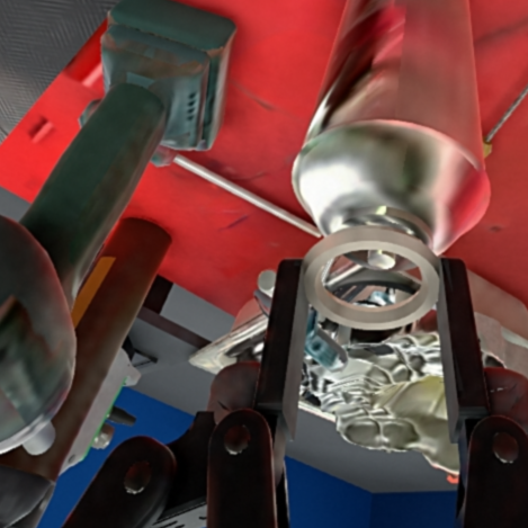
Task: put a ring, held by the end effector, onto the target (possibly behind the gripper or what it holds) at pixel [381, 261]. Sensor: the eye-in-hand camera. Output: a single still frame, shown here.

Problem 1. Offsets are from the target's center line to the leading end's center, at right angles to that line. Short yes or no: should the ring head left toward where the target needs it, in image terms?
No
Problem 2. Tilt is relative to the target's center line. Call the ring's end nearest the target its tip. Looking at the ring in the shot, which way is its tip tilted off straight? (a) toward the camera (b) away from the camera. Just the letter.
b
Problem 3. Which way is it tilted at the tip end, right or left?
left
